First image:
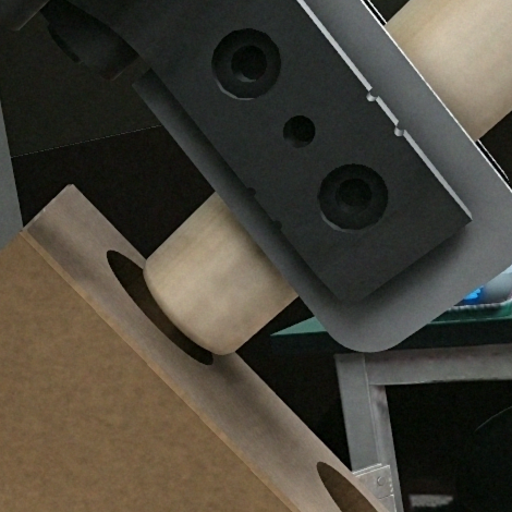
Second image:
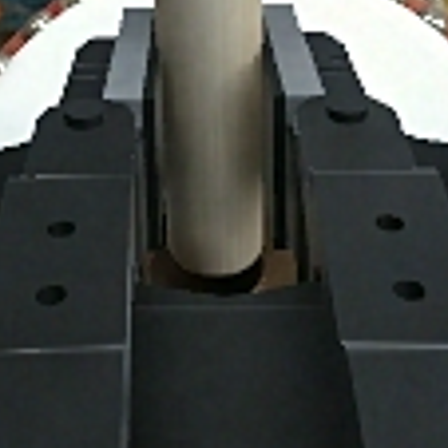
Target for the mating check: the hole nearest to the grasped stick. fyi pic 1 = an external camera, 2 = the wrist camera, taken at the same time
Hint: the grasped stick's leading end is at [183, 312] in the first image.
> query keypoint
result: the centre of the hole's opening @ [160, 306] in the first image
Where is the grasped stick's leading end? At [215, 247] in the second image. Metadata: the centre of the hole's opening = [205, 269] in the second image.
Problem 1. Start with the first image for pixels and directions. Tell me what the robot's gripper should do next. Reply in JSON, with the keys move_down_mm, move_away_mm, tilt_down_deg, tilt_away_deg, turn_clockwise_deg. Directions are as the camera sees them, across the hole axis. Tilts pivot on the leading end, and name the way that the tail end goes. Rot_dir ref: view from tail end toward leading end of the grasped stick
{"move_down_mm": -2.3, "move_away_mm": 1.9, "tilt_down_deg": 1, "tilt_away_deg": 6, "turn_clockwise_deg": 0}
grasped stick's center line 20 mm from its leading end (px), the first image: [310, 194]
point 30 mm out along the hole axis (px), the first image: [354, 129]
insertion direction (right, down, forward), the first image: [-0.70, 0.65, 0.31]
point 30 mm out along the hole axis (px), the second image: [180, 102]
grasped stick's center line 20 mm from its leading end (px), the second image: [212, 139]
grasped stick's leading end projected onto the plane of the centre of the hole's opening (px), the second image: [216, 258]
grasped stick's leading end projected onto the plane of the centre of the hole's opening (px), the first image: [171, 323]
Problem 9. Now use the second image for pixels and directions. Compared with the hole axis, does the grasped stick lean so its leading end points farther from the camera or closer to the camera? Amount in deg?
1 degree farther
